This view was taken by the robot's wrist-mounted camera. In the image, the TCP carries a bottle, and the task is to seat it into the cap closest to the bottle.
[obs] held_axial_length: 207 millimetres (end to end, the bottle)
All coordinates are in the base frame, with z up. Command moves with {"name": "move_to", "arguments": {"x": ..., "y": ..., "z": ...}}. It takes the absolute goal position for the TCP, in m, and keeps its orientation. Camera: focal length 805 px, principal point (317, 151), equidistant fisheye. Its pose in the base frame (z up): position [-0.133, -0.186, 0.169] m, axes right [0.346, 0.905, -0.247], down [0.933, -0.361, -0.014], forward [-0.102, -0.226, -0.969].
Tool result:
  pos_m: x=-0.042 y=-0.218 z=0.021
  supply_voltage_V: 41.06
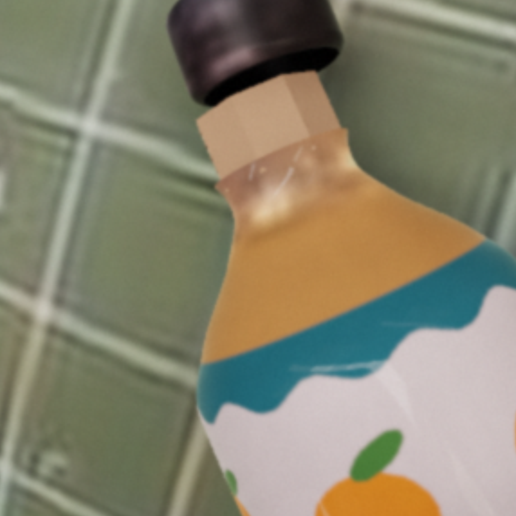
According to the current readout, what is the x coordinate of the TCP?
-0.042
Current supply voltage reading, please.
41.06 V
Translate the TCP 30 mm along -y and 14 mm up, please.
{"name": "move_to", "arguments": {"x": -0.042, "y": -0.248, "z": 0.035}}
